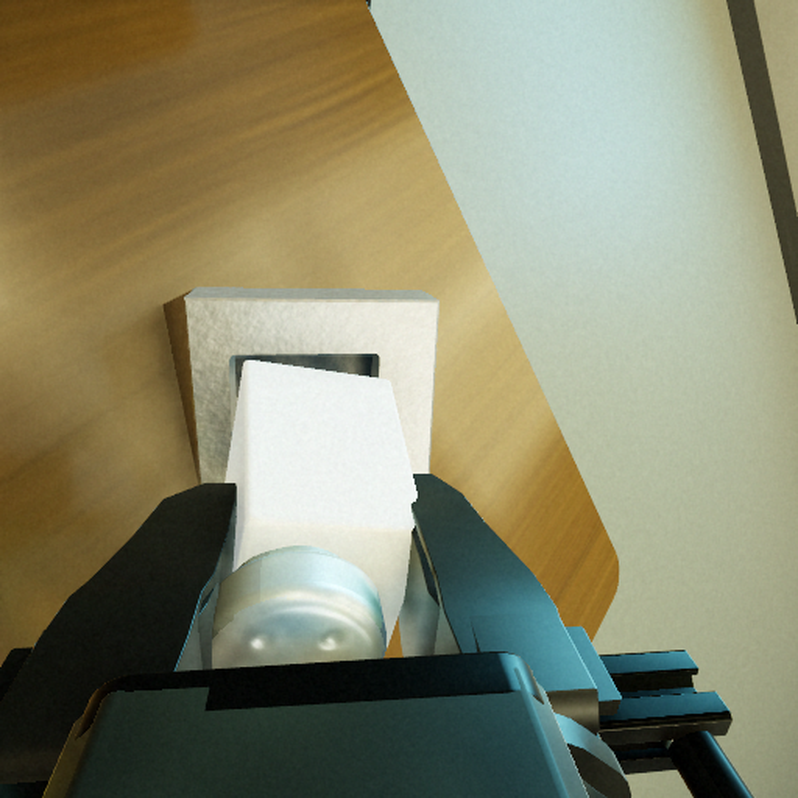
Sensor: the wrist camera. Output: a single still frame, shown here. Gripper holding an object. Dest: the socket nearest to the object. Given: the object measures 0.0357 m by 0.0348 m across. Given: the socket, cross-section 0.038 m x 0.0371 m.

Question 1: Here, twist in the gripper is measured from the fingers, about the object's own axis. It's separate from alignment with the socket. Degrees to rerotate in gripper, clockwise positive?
-9°
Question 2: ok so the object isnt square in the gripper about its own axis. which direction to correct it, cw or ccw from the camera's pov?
ccw
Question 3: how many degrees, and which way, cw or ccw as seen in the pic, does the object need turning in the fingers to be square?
9° ccw
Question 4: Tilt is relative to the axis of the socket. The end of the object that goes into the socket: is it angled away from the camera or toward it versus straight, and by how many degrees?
Toward the camera, 8°
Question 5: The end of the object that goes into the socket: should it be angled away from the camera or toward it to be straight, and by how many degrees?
Away from the camera, 8°
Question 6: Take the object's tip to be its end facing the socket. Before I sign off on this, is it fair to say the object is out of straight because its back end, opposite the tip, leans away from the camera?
Yes
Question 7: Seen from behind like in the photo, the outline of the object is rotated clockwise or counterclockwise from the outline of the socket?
clockwise
